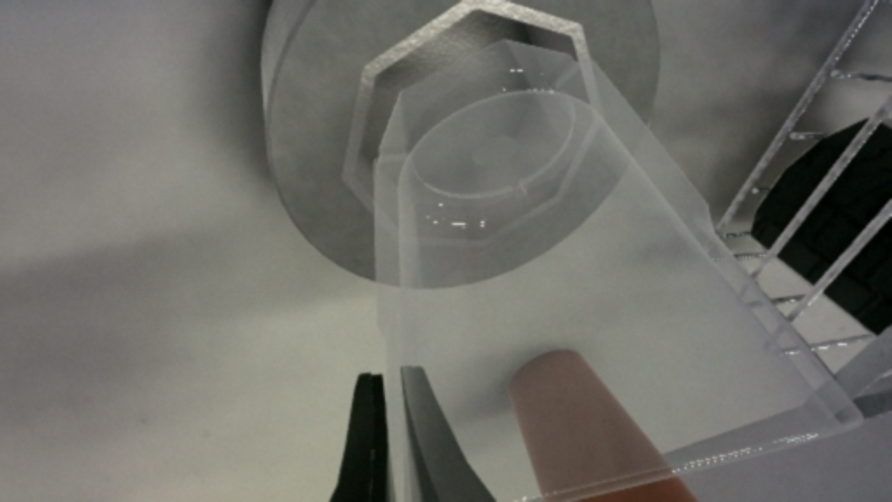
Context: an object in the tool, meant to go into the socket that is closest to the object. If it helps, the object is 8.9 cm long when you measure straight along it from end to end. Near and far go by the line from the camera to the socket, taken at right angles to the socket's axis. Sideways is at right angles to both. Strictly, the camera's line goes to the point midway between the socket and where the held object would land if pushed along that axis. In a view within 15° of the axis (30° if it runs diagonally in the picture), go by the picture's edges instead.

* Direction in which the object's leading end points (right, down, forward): [-0.21, -0.86, 0.47]
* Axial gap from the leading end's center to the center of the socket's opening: 11.0 mm
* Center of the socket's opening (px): (479, 146)
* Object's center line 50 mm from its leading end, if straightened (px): (580, 257)
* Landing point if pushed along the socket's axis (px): (477, 123)
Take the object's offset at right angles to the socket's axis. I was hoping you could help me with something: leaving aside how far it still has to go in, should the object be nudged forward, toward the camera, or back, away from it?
back
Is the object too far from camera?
No
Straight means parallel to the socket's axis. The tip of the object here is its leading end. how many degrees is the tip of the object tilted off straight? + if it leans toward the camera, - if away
+12.8°
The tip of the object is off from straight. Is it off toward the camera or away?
toward
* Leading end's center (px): (491, 141)
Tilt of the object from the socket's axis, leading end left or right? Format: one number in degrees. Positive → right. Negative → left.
14.1
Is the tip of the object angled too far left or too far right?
Too far right
